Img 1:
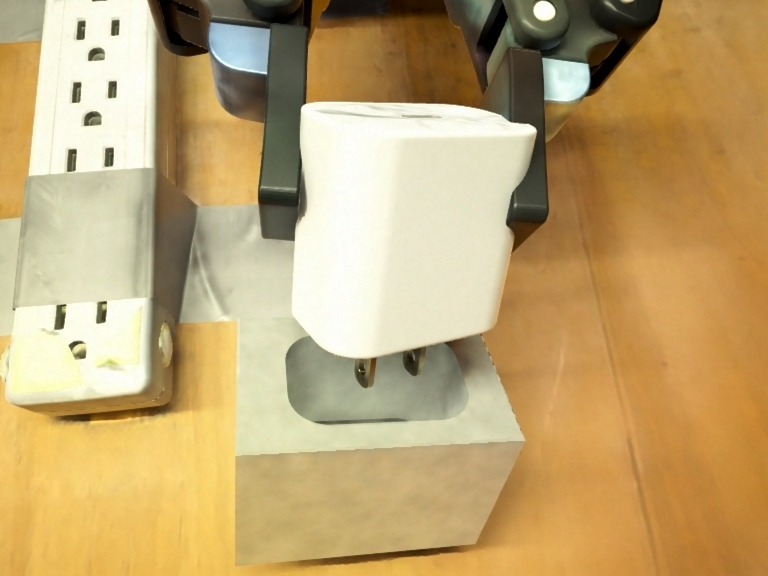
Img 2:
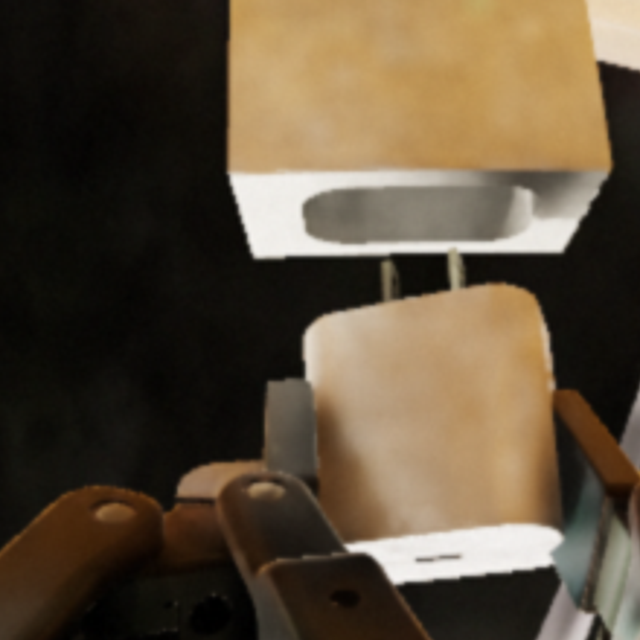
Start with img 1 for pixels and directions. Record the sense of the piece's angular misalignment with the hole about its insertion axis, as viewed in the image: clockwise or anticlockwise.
anticlockwise

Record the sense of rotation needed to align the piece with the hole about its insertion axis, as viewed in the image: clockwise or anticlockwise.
clockwise

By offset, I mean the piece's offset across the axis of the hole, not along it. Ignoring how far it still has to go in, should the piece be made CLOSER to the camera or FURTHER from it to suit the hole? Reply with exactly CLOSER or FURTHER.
FURTHER

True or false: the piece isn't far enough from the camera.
True

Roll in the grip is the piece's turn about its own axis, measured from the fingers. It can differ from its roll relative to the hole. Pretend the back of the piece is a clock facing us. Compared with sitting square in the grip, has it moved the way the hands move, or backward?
It has moved backward, 25°.

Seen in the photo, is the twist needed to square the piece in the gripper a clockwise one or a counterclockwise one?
It's a clockwise twist.

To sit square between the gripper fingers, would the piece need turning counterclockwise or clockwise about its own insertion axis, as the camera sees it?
Clockwise

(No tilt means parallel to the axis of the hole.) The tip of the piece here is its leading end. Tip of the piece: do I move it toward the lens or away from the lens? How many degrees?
Away from the lens, 13°

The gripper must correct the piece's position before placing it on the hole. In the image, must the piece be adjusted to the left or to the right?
To the left

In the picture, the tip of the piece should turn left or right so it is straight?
left

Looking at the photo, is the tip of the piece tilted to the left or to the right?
To the right.
